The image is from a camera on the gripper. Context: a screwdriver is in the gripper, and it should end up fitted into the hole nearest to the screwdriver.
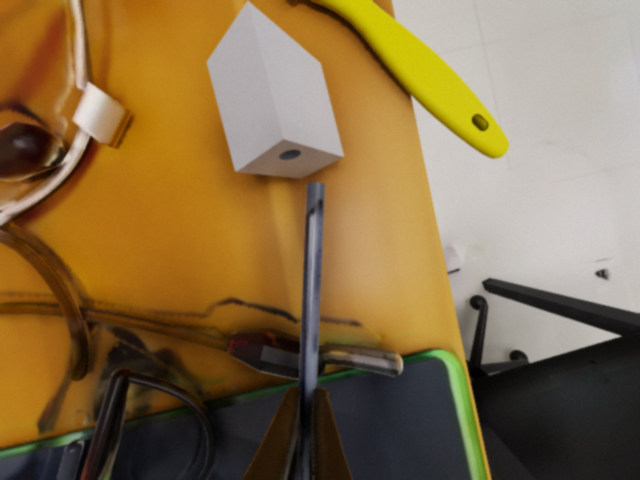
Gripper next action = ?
Swing the screwdriver's back end 17° to the right, pivoting on its leading end. Move the screwdriver 6.7 mm to the left. Then guide it straight in.
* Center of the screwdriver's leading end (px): [315, 184]
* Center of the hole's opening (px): [290, 155]
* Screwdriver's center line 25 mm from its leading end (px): [313, 250]
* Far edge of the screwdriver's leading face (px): [315, 186]
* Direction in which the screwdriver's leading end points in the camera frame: [0.04, -1.00, -0.02]
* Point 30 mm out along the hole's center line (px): [309, 231]

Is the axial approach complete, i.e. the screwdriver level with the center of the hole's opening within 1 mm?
No
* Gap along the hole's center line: 13.1 mm
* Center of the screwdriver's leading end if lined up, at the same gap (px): [298, 188]
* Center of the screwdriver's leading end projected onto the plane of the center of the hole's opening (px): [307, 150]
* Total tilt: 17°
